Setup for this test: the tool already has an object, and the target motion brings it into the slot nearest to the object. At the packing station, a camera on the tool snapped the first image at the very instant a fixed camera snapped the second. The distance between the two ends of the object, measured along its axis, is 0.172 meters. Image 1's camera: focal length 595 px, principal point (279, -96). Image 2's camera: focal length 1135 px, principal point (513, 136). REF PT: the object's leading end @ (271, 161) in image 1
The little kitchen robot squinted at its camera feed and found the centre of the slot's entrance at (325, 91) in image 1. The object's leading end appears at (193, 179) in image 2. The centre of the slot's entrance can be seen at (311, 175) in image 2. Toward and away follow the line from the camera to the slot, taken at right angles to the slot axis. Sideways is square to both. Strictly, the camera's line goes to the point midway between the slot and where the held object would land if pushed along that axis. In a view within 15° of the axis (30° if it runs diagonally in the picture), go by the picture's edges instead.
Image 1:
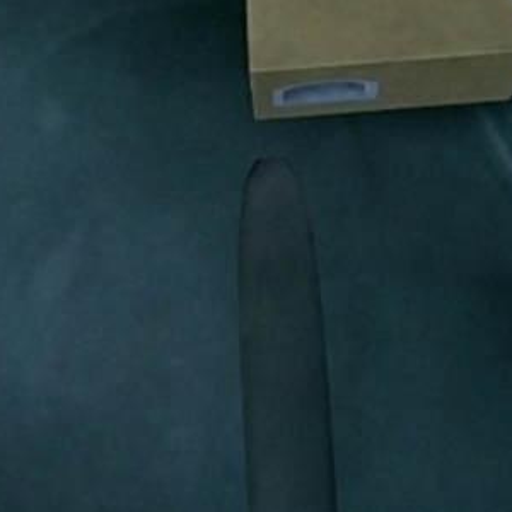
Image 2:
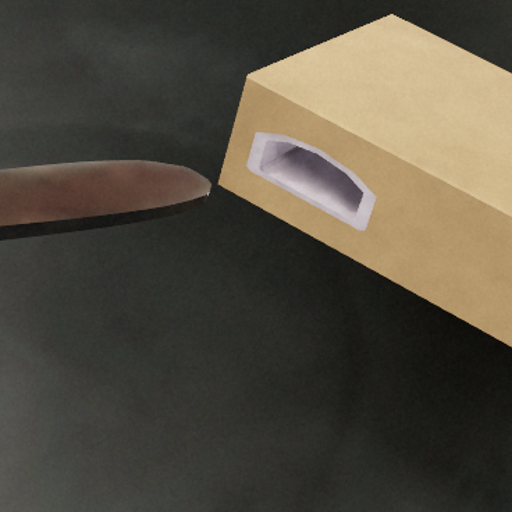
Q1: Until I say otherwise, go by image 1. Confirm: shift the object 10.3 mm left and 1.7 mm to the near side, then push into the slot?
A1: No. That move goes the wrong way. Swing the object's tail end 18° to the far side, pivoting on its leading end. Shift the object 10.3 mm right and 1.7 mm to the near side. Then push it straight in.
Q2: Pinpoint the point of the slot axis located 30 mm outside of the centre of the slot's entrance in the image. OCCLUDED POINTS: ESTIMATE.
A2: (353, 290)
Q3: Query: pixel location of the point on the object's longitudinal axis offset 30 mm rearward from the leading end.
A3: (283, 370)
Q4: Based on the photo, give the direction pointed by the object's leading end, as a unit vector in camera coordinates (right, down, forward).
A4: [-0.06, -0.43, 0.90]
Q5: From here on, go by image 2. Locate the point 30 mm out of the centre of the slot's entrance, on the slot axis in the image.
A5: (163, 265)
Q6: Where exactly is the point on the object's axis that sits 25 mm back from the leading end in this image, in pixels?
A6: (66, 191)
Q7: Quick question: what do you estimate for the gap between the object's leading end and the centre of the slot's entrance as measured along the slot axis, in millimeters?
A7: 10.4 mm
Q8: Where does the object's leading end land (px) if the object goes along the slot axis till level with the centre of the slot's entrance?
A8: (242, 153)
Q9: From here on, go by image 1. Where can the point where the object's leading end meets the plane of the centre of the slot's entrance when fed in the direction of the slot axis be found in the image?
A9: (267, 102)
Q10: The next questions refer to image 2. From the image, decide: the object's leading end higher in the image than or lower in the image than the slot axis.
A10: higher
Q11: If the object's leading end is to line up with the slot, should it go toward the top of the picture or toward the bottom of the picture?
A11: down
